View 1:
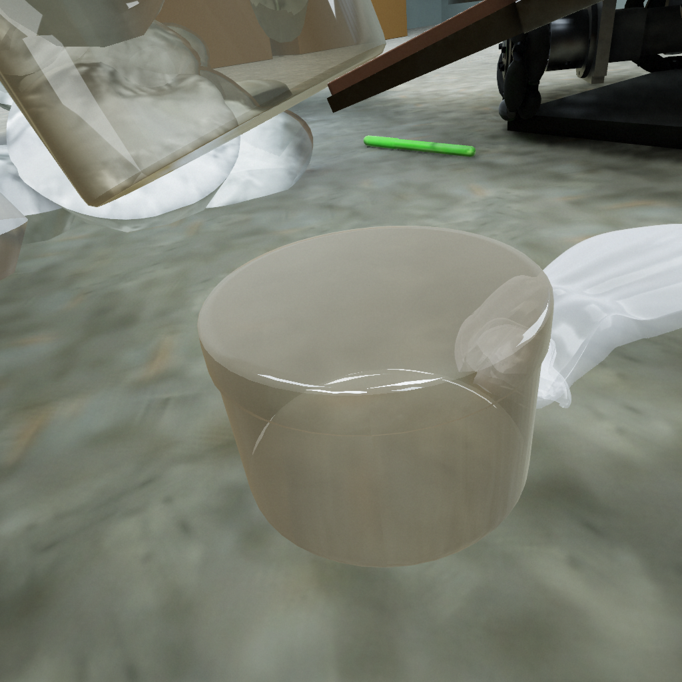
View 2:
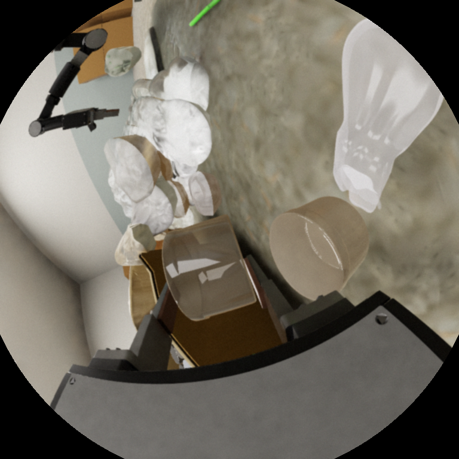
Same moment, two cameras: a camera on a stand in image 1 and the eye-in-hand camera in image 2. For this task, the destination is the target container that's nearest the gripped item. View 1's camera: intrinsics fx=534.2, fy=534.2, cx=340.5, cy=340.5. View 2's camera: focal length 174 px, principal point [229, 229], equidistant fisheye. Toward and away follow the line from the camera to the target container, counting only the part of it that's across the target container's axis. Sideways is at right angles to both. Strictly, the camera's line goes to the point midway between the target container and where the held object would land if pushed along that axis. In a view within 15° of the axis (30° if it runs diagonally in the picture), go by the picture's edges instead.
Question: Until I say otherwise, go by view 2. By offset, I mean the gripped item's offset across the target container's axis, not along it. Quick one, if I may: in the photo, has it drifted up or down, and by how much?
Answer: Up, 31.6 mm
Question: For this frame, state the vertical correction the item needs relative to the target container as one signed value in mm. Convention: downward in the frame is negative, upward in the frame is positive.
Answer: -31.6 mm
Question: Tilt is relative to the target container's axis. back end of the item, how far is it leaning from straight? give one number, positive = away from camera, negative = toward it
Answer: +18°
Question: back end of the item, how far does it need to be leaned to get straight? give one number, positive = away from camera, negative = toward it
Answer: -18°
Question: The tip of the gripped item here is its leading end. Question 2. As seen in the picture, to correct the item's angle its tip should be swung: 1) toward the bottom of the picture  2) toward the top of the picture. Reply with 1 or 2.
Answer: 2
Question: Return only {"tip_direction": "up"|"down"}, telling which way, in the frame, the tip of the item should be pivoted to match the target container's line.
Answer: {"tip_direction": "up"}
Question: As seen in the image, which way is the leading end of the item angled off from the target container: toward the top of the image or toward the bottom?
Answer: bottom
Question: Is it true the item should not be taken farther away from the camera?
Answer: Yes
